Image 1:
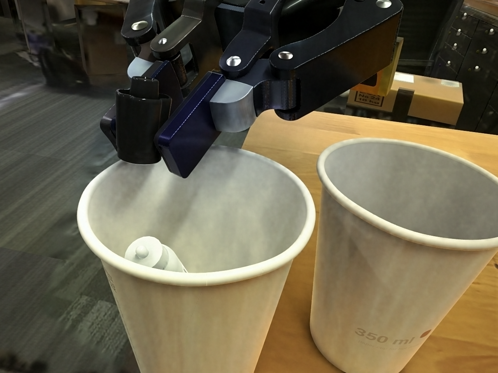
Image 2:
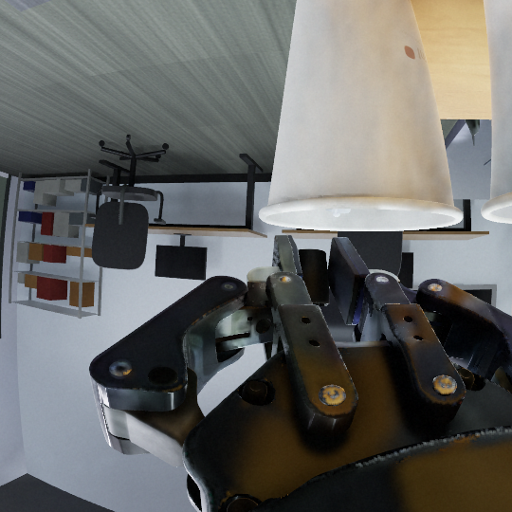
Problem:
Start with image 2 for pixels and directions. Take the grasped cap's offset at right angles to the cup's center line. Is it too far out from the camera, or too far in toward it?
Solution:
Too far out from the camera, 4.9 mm.
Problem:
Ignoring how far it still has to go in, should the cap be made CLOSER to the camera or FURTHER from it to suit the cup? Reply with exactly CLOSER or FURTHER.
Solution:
CLOSER
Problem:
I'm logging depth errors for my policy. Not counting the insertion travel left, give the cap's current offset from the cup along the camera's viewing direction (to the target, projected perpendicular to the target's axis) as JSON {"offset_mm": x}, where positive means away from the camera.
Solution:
{"offset_mm": 4.9}
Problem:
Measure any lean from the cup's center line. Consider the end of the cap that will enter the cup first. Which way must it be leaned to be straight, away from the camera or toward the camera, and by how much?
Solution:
Toward the camera, 12°
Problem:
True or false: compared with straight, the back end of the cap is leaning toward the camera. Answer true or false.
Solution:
true
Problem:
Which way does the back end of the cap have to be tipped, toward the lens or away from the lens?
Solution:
Away from the lens
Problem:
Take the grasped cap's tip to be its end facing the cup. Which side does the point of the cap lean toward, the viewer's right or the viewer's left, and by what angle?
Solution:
The viewer's left, 3°
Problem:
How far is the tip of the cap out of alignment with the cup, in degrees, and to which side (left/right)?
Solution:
3 degrees, left
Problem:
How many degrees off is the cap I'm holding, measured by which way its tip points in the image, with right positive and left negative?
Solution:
-3°
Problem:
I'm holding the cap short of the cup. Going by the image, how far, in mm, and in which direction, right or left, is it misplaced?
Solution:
22.8 mm, left
